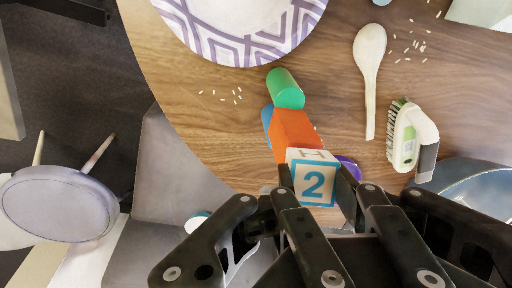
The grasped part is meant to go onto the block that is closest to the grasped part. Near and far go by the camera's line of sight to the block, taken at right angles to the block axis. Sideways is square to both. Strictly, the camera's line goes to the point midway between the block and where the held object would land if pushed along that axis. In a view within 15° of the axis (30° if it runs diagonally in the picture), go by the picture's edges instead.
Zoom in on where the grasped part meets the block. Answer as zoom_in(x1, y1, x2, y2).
zoom_in(260, 120, 380, 240)
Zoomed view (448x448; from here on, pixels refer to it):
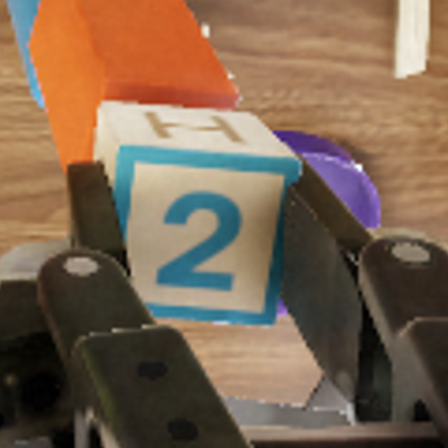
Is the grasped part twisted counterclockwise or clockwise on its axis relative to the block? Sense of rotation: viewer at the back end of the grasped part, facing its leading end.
counterclockwise
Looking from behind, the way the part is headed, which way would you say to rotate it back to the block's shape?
Clockwise.
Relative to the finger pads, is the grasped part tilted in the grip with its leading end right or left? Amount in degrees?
0 degrees
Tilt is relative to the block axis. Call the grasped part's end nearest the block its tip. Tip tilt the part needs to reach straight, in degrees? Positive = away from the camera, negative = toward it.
-22°
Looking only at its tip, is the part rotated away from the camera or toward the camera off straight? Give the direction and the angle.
Away from the camera, 22°
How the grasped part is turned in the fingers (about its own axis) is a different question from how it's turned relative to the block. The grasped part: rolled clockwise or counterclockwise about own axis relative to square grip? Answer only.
clockwise
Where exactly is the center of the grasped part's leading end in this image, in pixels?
[167, 179]
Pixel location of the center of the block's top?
[153, 144]
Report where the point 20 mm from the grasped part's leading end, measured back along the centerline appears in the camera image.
[186, 216]
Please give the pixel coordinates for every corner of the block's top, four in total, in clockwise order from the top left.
[106, 77], [244, 94], [194, 204], [66, 192]
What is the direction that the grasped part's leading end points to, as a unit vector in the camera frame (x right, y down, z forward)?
[0.02, -0.23, 0.97]
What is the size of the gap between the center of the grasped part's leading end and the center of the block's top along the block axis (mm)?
11
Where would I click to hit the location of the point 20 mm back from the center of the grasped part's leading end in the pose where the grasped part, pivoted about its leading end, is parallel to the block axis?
[197, 251]
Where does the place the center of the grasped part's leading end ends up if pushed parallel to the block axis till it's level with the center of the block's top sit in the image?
[153, 147]
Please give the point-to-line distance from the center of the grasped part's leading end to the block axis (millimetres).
1
